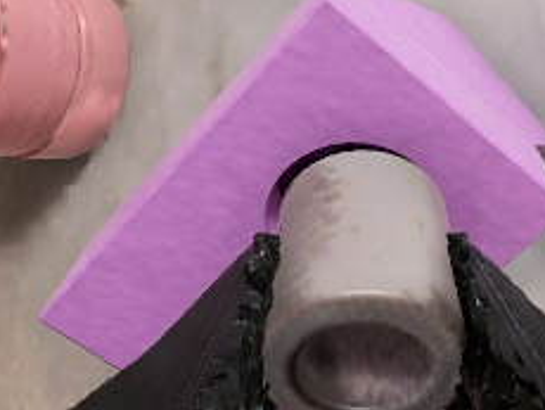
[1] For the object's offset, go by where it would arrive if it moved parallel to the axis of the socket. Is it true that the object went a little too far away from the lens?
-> No
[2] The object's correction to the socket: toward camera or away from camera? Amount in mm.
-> Away from camera, 5 mm.
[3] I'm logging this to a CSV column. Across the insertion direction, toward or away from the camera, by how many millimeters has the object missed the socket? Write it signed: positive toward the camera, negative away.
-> 5
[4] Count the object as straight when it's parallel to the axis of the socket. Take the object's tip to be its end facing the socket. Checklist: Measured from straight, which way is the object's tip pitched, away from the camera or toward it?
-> The tip is pitched 9° toward the camera.
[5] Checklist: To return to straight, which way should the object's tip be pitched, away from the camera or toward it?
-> The tip should be pitched 9° away from the camera.
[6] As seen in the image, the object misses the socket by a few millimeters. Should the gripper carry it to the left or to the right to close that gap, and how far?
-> To the left, 2 mm
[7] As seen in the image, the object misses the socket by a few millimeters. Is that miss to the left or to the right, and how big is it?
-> To the right, 2 mm
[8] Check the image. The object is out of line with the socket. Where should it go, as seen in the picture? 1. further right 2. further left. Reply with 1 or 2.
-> 2
